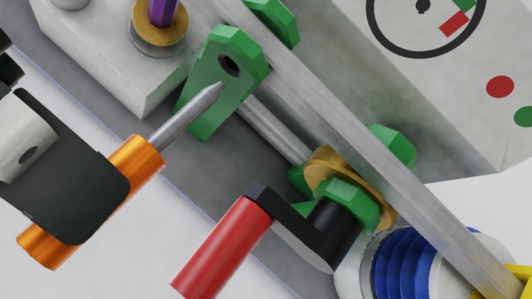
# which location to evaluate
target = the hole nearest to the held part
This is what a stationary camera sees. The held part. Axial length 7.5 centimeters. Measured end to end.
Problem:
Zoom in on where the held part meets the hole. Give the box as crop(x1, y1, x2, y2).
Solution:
crop(140, 20, 270, 150)
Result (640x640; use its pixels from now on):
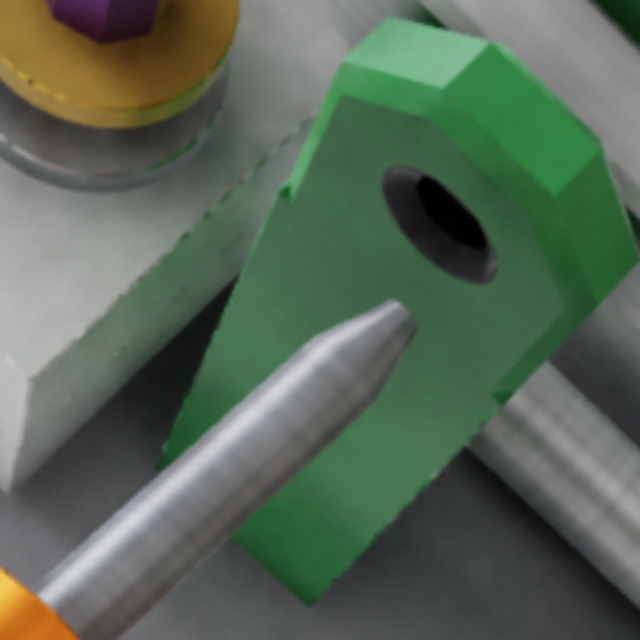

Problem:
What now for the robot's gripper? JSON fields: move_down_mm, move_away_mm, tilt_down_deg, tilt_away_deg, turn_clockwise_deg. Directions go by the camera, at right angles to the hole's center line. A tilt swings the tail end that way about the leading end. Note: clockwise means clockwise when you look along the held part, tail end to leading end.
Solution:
{"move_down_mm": -2.6, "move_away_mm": 1.0, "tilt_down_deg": 3, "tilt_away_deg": 1, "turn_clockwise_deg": 0}
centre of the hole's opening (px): (439,226)
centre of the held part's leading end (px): (402,316)
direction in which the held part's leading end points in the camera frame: [0.63, -0.67, 0.39]
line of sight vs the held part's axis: 65 degrees
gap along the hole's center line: 7.4 mm
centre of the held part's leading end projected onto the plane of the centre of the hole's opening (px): (470,248)
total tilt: 3 degrees
